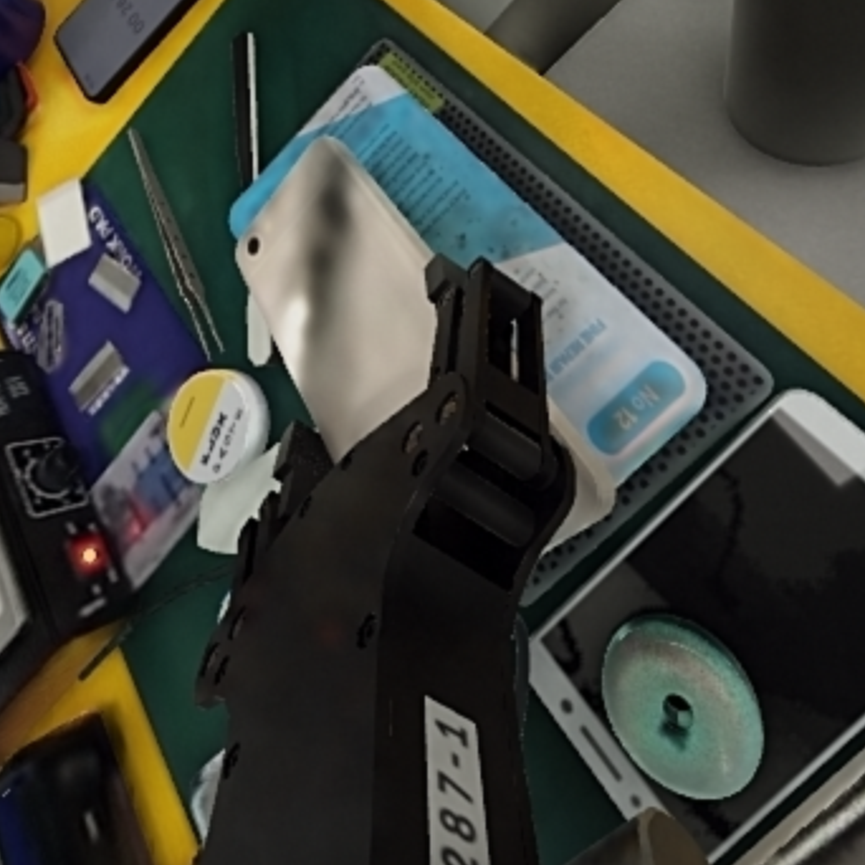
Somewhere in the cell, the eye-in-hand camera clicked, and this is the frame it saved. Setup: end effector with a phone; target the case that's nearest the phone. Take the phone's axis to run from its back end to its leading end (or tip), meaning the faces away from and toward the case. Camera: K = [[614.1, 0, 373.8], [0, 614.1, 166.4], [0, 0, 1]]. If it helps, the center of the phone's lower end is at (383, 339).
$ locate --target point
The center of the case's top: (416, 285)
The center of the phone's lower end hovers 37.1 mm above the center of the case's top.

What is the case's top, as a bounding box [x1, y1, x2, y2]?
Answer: [220, 54, 726, 608]

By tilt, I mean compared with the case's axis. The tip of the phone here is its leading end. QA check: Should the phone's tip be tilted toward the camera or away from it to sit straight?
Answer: The tip should be tilted 14° away from the camera.

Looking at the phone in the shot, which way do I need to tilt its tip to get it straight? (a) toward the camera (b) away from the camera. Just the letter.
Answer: b

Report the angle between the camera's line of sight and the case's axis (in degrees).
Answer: 23 deg

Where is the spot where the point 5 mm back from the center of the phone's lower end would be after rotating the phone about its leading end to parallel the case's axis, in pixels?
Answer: (376, 339)

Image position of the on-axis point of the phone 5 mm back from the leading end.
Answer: (373, 338)

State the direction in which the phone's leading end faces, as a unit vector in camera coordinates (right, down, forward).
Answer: [0.64, 0.25, 0.72]

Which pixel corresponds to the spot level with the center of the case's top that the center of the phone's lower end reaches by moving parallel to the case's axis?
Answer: (425, 342)

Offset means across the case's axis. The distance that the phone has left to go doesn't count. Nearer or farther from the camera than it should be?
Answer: nearer

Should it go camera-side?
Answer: No.

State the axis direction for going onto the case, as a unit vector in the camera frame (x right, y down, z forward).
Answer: [0.44, 0.27, 0.86]
